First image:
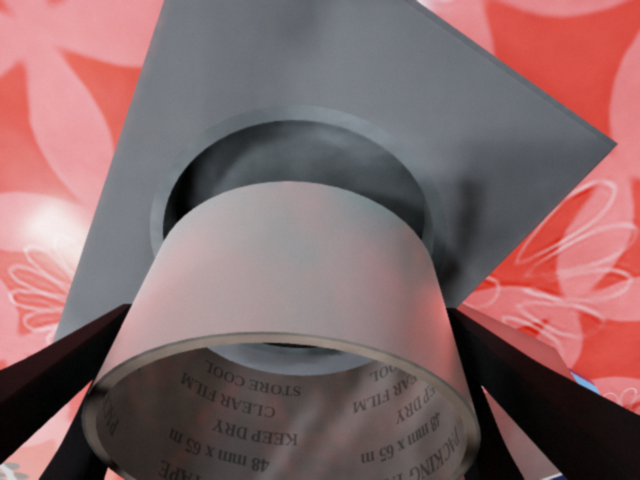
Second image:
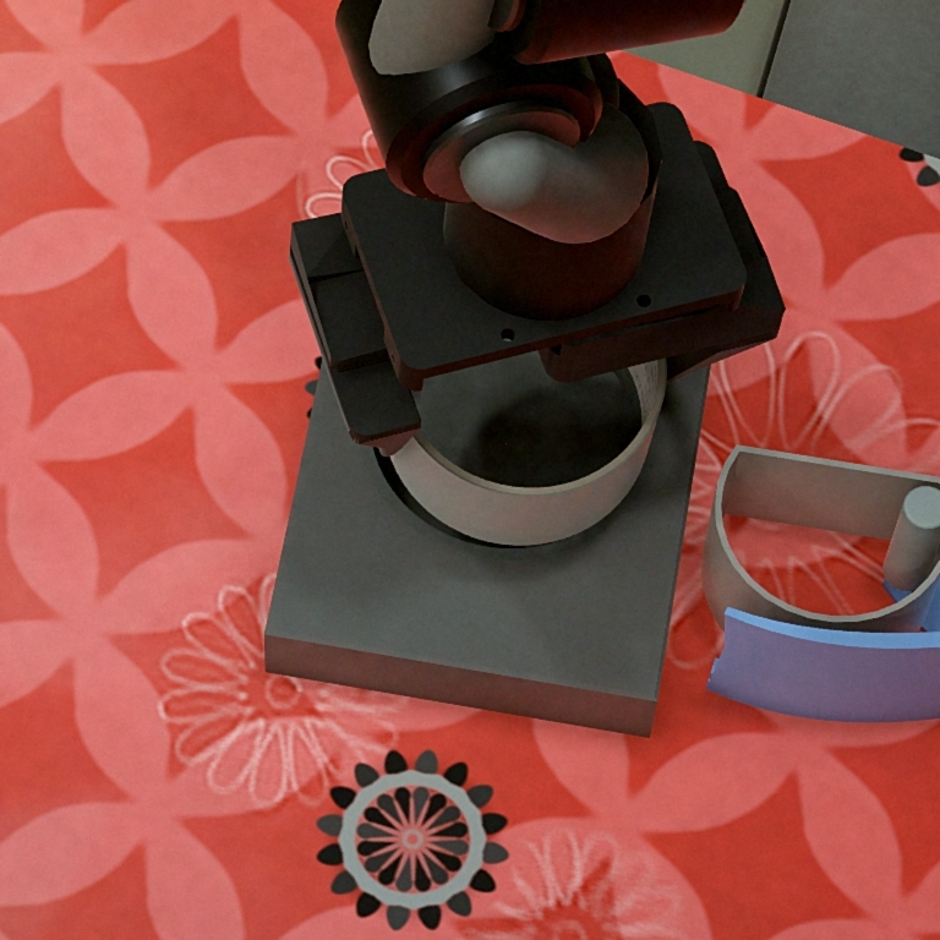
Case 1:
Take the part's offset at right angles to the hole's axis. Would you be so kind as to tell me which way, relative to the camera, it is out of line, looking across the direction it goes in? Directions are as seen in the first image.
Away from the camera

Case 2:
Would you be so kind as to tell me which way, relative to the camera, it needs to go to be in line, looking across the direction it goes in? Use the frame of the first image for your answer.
Toward the camera

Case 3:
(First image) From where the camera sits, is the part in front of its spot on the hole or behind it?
behind

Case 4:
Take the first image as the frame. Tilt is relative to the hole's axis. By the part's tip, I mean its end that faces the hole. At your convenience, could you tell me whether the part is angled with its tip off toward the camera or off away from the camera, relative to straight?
Toward
